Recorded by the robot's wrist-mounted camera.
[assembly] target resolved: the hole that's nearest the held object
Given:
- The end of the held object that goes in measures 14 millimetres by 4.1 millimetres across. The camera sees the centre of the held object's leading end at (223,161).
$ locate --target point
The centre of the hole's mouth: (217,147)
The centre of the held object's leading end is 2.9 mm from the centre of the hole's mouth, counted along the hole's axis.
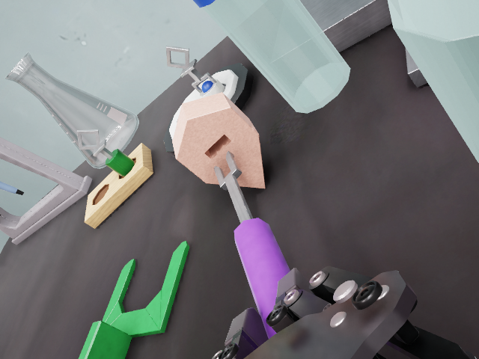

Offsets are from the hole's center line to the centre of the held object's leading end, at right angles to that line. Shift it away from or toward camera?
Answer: Toward
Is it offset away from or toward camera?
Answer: Away
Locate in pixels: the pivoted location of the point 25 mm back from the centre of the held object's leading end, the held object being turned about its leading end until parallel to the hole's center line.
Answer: (232,182)
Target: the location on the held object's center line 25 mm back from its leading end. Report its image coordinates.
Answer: (232,182)
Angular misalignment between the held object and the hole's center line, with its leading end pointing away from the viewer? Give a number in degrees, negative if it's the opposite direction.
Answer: -0.5
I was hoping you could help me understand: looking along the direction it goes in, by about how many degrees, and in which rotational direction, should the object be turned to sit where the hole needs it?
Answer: 6.5° clockwise
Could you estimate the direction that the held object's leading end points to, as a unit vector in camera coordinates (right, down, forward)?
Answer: [-0.22, -0.51, 0.83]
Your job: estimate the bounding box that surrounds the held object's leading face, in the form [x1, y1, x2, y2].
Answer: [213, 150, 233, 171]
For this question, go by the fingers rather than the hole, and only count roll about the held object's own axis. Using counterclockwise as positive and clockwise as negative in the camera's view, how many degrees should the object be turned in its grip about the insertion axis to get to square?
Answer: -6.5°
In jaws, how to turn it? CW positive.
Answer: +6.5°
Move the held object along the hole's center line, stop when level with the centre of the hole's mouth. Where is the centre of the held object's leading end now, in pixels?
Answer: (222,158)
